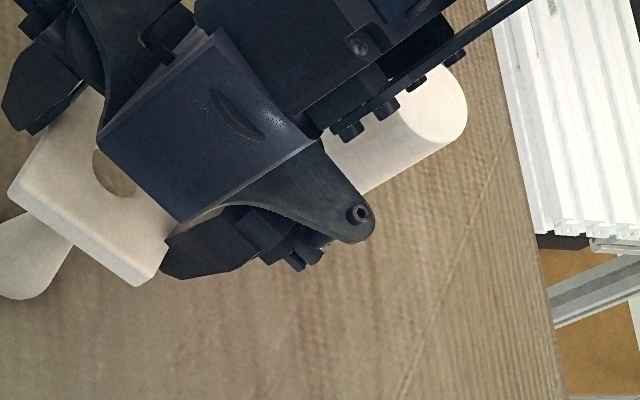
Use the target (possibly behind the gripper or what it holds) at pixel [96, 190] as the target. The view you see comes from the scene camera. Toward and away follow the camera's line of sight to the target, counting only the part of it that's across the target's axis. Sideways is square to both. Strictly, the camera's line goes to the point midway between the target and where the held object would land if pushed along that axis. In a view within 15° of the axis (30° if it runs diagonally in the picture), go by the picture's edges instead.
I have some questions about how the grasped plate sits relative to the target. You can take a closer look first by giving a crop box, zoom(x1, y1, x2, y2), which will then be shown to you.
zoom(0, 0, 340, 340)
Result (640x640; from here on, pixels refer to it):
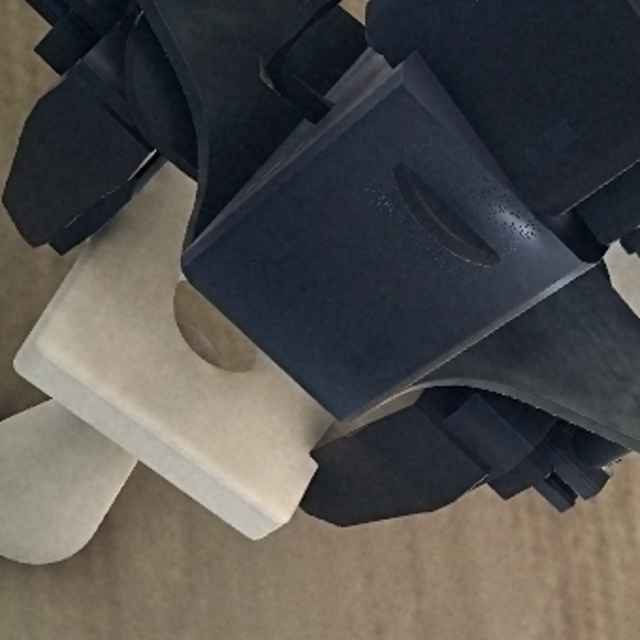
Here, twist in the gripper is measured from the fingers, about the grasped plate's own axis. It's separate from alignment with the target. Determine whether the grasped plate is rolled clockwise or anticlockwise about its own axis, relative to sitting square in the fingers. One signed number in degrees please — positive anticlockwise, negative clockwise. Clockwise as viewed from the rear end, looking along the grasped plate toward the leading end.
9
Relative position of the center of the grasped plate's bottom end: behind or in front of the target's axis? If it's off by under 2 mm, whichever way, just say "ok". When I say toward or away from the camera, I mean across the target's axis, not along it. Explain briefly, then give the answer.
Leading end at (202, 340), target at (182, 359)
Gap along the axis ≈ 0.8 mm
Pushed straight on, it lands at (200, 342)
Its miss has a component of 25.0 px away from the viewer
Scale that way ≈ 5.85 px/mm
Offset = 25.0 / 5.85 = 4.3 mm
Answer: behind
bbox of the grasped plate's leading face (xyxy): [3, 141, 380, 546]
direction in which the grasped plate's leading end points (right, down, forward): [-0.56, 0.34, 0.76]
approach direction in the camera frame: [-0.54, 0.35, 0.77]
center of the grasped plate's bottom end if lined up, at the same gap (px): (184, 357)
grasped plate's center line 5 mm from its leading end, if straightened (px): (216, 327)
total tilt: 2 deg
